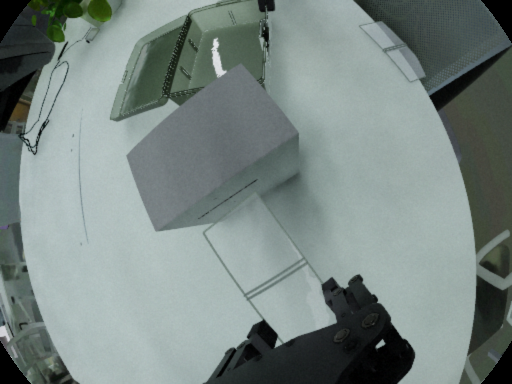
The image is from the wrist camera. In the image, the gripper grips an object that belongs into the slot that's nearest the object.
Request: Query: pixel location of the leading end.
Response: (227, 212)

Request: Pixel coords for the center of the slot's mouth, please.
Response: (226, 200)

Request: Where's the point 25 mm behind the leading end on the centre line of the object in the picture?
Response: (248, 243)

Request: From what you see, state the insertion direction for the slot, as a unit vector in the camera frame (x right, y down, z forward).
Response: [-0.52, -0.84, 0.18]

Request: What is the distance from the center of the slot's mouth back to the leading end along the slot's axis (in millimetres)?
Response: 7.7

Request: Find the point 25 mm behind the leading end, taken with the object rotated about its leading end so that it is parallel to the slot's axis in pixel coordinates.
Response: (246, 245)

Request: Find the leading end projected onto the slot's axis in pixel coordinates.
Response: (232, 209)

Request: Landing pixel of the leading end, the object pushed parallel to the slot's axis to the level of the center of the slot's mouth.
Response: (221, 202)

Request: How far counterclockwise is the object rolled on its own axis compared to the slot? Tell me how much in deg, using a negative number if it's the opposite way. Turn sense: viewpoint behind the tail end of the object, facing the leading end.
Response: 2

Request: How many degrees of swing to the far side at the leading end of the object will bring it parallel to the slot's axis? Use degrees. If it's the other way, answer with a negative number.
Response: -4

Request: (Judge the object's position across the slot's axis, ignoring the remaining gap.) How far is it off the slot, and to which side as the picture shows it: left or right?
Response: 3.6 mm to the left

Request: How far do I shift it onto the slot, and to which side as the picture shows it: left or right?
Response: 3.6 mm to the right

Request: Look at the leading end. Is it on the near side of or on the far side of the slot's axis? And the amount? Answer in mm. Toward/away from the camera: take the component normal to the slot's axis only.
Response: Can't tell exactly from this view: somewhere between 8.0 mm to the near side and 6.0 mm to the far side. A closer look or another angle would help.

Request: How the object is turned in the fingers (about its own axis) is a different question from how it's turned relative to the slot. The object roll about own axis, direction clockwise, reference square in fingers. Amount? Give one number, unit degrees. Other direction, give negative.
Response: -1
